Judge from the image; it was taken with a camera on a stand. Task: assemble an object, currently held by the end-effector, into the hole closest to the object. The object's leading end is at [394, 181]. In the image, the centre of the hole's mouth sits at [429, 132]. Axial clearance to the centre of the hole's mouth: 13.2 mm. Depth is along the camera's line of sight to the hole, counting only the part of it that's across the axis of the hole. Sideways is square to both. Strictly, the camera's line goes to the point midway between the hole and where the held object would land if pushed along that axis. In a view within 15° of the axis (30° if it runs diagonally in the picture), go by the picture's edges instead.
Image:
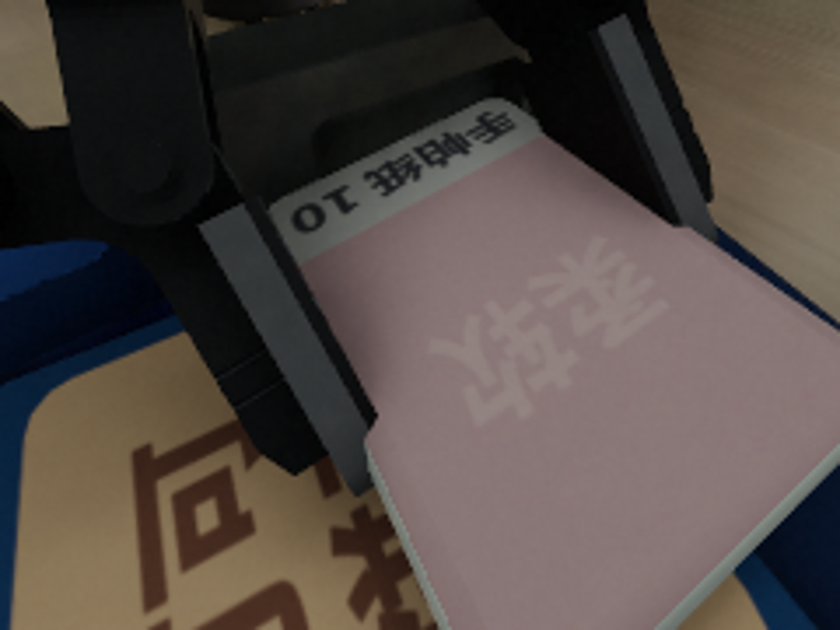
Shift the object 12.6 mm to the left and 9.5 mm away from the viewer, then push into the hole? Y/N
No. That move goes the wrong way. Turn the object 7° clockwise, as seen from its tail end. Move the object 12.6 mm to the right and 9.5 mm away from the viewer. Then push it straight in.
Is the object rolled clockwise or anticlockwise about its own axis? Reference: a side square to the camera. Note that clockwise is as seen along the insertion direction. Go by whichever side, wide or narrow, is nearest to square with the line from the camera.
Clockwise
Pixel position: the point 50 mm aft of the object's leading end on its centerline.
[557, 386]
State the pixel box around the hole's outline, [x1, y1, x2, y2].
[306, 51, 528, 214]
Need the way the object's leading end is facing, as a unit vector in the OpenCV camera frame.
[-0.50, -0.58, 0.64]
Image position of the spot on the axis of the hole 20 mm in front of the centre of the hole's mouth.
[477, 180]
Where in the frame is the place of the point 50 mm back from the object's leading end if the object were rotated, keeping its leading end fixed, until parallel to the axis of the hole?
[559, 382]
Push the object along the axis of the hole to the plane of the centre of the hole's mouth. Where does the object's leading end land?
[366, 147]
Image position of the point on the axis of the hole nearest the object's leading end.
[460, 163]
